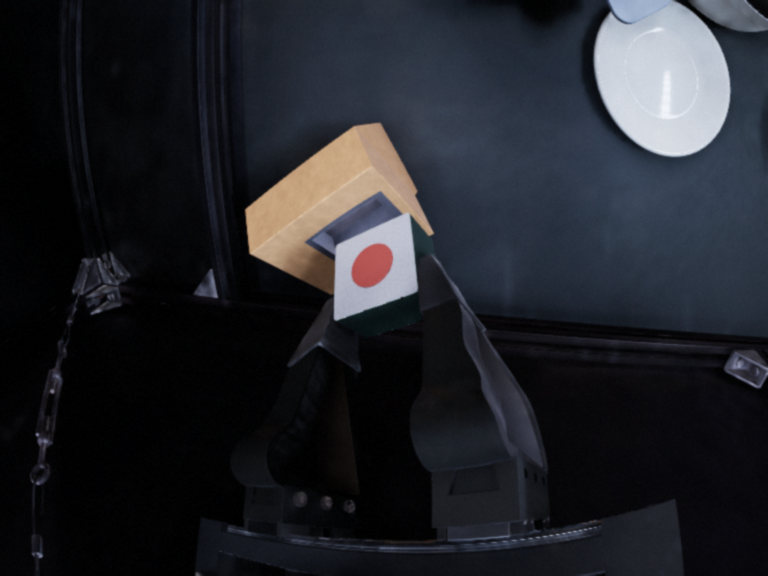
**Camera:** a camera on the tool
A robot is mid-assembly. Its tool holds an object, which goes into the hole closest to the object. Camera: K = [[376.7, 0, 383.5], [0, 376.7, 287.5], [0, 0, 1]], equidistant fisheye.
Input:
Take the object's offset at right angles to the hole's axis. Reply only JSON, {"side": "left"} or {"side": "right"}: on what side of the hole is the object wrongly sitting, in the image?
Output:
{"side": "right"}
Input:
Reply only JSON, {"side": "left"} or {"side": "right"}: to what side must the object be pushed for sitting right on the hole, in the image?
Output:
{"side": "left"}
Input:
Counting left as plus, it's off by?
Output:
-10 mm
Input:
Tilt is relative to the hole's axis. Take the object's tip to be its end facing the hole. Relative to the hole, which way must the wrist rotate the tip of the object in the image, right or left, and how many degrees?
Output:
Left, 14 degrees
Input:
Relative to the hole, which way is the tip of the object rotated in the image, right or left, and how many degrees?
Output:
Right, 14 degrees
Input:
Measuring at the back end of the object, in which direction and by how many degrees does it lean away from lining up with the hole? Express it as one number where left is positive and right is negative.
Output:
+14°
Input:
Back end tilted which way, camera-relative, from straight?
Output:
Toward the camera.
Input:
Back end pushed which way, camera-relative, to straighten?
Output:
Away from the camera.
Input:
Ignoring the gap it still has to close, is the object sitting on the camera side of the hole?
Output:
Yes
